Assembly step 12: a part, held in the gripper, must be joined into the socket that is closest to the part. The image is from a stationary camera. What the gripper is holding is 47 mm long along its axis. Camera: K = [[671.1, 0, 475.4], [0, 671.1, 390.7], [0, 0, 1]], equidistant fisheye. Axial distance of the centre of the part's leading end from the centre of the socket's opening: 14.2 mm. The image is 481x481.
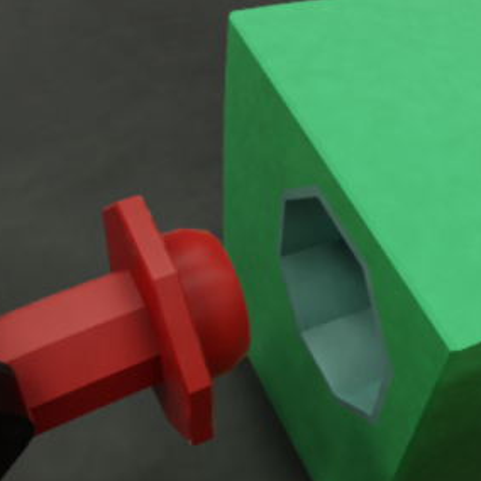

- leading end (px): (223, 293)
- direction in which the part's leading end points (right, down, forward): [0.76, -0.37, 0.54]
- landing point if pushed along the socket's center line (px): (329, 259)
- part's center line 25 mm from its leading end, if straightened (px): (26, 367)
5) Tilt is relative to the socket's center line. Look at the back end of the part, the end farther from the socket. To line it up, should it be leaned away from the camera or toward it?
Away
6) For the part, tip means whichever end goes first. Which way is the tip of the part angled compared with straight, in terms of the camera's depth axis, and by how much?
Away from the camera, 4°
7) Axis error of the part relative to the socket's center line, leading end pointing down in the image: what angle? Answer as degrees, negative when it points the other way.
-1
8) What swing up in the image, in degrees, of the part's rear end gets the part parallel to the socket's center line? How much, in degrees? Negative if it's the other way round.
1
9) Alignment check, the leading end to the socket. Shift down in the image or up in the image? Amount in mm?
down, 5.6 mm
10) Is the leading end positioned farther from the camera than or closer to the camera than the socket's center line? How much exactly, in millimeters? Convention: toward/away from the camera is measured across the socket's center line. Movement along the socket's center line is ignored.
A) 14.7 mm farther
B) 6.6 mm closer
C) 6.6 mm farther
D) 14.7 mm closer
B
